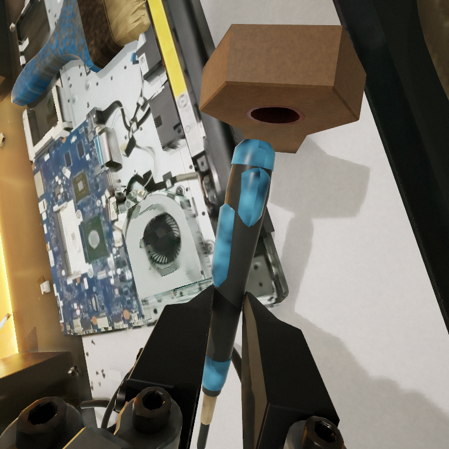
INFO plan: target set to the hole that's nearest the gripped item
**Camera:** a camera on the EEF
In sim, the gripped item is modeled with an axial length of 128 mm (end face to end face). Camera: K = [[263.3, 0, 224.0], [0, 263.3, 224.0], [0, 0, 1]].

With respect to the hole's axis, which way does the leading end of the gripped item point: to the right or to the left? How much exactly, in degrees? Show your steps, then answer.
Leading end at x=256, y=142
50 mm back along its center line: x=232, y=275
If it were straight, that would be at x=240, y=277
The difference has a component of 8.1 px to the left
At about 2.64 px/mm, that's 8.1 / 2.64 = 3.1 mm
Its rear end leans asin(3.1 / 50) = 4° that way, so its leading end points to the right
Answer: 4 degrees right
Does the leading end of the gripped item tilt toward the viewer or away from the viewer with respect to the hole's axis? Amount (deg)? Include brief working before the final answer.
Leading end at x=256, y=142
50 mm back along its center line: x=232, y=275
If it were straight, that would be at x=240, y=277
The difference has a component of 0.6 px away from the viewer
At about 0.77 px/mm, that's 0.6 / 0.77 = 0.8 mm
Its rear end leans asin(0.8 / 50) = 1° that way, so its leading end points toward the viewer
Answer: 1 degree toward
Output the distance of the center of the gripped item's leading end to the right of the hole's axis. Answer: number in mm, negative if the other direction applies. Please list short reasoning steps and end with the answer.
Leading end at x=256, y=142, hole at x=275, y=115
Gap along the axis ≈ 9.8 mm
Pushed straight in, it lands at x=260, y=114
Its miss has a component of 14.9 px to the left
Scale that way ≈ 2.85 px/mm
Offset = 14.9 / 2.85 = 5.2 mm
Answer: -5.2
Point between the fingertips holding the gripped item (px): x=228, y=293
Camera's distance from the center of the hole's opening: 10.2 cm
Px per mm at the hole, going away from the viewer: 0.9
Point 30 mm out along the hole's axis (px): x=264, y=200
